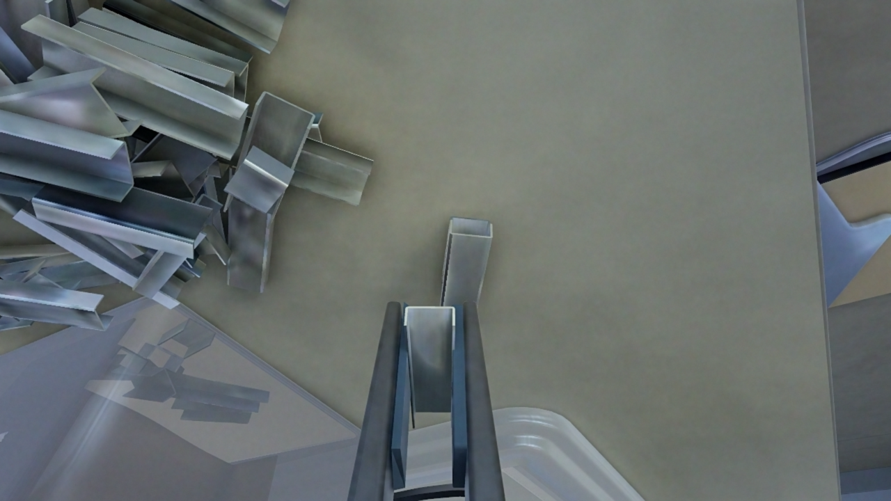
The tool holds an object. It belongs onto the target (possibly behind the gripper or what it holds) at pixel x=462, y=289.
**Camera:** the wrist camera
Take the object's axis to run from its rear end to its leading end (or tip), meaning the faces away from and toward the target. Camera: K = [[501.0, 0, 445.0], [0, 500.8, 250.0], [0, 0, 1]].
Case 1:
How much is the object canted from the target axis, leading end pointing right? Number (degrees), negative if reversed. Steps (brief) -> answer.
Leading end at (431, 364)
10 mm back along its center line: (431, 395)
If it were straight, that would be at (429, 396)
The difference has a component of 1.9 px right
At about 3.63 px/mm, that's 1.9 / 3.63 = 0.5 mm
Its rear end leans asin(0.5 / 10) = 3° that way, so its leading end points left
Answer: -3

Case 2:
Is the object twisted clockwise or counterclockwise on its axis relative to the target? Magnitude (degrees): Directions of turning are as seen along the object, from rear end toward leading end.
Counterclockwise, 5°

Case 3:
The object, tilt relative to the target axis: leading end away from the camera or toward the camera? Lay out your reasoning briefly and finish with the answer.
Leading end at (431, 364)
10 mm back along its center line: (431, 395)
If it were straight, that would be at (429, 396)
The difference has a component of 1.1 px toward the camera
At about 1.77 px/mm, that's 1.1 / 1.77 = 0.6 mm
Its rear end leans asin(0.6 / 10) = 3° that way, so its leading end points away from the camera
Answer: Away
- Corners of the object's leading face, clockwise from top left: (405, 306), (454, 306), (452, 410), (413, 410)
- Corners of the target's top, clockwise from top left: (448, 233), (493, 237), (472, 334), (436, 330)
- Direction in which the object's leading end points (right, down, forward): [0.00, -0.67, 0.74]
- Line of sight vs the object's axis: 55°
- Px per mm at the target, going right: 3.1
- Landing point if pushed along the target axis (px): (438, 291)
